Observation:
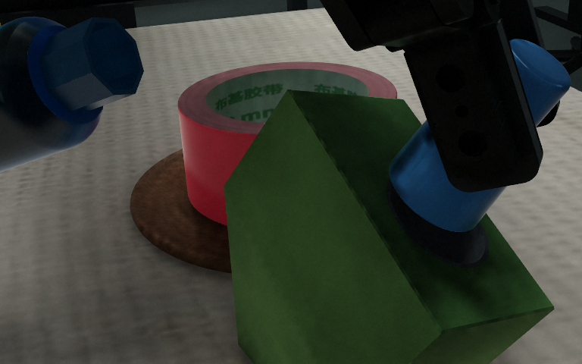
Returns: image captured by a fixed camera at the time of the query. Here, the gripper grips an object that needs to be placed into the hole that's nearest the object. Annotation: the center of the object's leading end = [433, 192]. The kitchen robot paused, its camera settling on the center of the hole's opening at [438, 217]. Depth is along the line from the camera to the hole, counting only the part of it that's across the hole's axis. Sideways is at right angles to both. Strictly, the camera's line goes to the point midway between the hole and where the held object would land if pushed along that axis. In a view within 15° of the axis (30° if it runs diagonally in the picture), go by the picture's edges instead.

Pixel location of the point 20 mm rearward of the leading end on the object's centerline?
[475, 140]
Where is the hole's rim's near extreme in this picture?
[417, 240]
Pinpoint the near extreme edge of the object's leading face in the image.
[414, 212]
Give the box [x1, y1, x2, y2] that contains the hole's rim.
[390, 174, 485, 263]
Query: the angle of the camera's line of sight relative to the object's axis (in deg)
60
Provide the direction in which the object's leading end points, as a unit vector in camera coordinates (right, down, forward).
[-0.45, 0.68, 0.58]
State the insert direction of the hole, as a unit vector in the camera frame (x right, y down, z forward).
[-0.48, 0.66, 0.58]
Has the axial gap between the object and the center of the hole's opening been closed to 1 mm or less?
No
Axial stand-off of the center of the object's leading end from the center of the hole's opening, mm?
5.6 mm
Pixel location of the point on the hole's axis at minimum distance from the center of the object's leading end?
[450, 204]
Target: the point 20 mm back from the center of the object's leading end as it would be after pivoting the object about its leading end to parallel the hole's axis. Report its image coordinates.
[478, 142]
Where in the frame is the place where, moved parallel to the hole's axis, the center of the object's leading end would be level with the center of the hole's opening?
[421, 205]
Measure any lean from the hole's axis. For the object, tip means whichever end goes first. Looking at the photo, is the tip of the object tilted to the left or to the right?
To the right.
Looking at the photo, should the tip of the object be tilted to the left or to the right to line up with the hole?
To the left.
